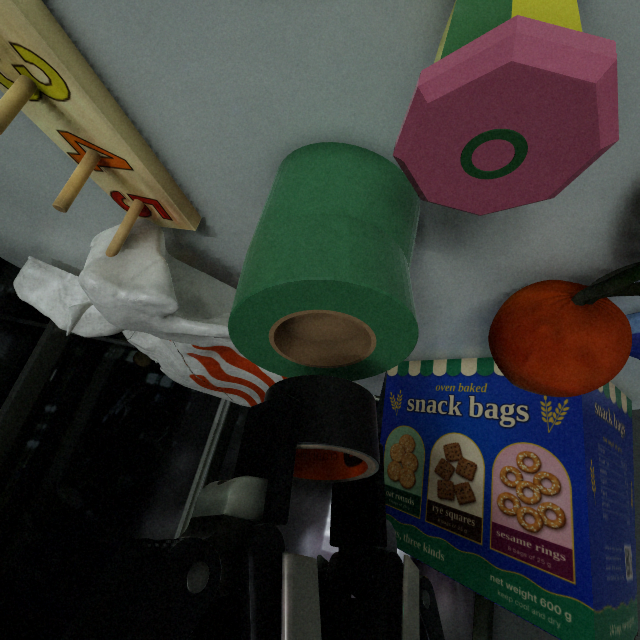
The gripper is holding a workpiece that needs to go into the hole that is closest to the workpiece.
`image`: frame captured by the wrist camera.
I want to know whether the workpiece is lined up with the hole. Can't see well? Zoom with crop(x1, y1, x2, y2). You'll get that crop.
crop(190, 250, 470, 530)
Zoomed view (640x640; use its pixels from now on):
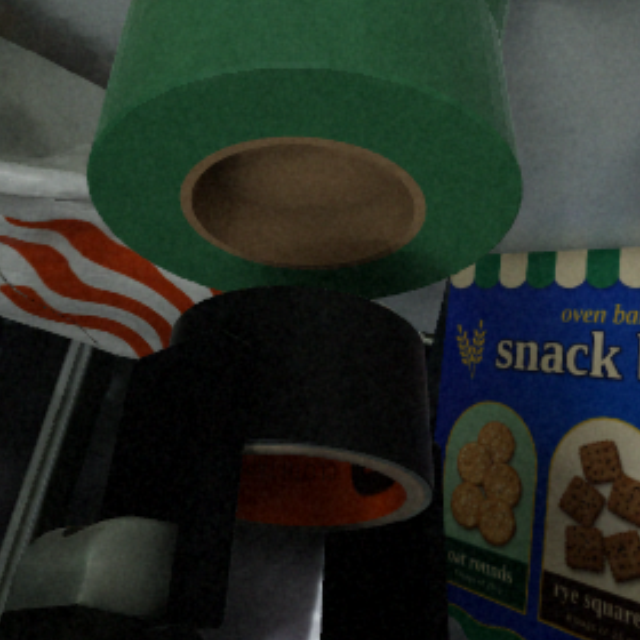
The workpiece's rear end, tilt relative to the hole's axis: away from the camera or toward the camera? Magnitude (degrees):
Toward, 4 deg
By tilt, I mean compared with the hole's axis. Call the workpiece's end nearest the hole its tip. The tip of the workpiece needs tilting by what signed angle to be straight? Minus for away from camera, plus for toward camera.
+4°
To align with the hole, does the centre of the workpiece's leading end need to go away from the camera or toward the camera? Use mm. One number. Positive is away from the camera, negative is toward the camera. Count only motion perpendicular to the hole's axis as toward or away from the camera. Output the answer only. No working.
3
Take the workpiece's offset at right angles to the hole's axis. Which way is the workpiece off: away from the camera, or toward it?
toward
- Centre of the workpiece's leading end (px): (297, 349)
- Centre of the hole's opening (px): (302, 211)
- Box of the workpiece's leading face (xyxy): [171, 283, 424, 400]
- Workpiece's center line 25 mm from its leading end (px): (290, 491)
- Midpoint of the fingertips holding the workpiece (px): (297, 390)
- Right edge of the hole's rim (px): (415, 217)
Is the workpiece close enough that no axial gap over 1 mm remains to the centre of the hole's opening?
No
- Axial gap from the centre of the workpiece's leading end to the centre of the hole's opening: 32 mm
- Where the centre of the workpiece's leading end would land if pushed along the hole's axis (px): (304, 204)
